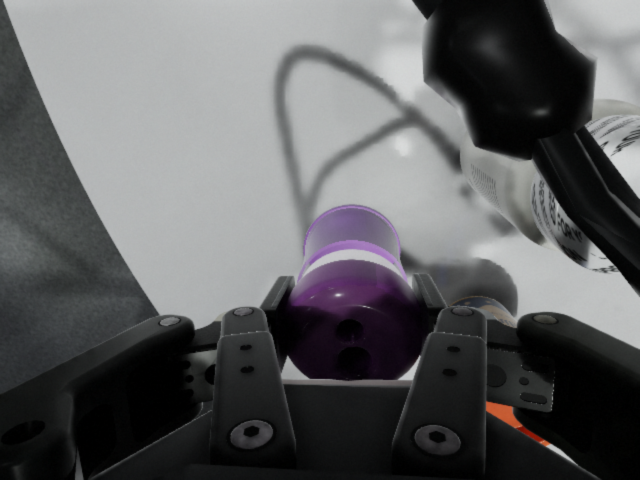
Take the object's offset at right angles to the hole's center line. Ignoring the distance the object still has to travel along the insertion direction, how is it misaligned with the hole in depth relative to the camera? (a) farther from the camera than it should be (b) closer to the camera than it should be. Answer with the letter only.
b
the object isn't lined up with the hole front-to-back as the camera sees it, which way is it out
forward, toward the camera
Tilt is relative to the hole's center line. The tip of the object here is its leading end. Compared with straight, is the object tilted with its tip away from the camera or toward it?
It's tilted with its tip toward the camera.
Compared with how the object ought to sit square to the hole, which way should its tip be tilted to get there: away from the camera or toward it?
Away from the camera
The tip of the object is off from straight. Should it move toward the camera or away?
away
